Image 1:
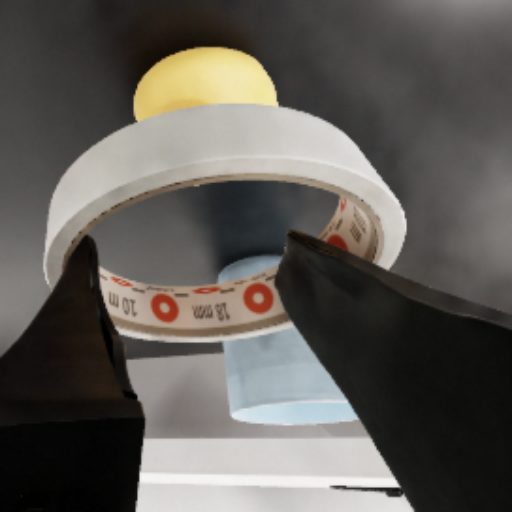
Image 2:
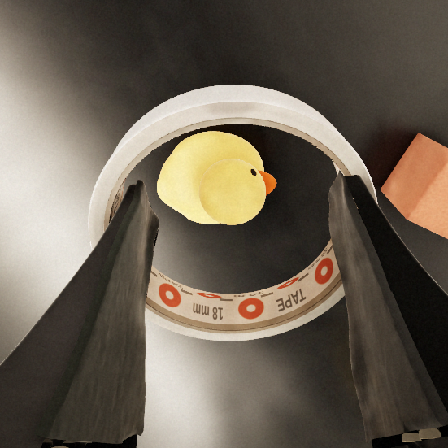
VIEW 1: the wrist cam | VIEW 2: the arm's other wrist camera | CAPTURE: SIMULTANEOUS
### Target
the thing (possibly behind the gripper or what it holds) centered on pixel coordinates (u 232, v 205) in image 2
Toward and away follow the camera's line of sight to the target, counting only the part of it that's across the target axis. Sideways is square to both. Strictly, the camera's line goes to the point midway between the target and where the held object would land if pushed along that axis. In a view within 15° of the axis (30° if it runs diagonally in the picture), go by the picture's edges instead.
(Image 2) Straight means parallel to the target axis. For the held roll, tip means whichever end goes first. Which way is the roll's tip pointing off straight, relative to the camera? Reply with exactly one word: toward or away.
toward

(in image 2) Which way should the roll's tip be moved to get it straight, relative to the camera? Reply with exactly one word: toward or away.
away

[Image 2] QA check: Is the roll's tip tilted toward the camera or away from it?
The tip is tilted 6° toward the camera.

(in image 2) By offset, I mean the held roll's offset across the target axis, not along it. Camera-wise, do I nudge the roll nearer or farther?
farther

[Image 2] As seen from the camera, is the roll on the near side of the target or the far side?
near

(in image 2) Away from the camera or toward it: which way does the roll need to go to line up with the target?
away
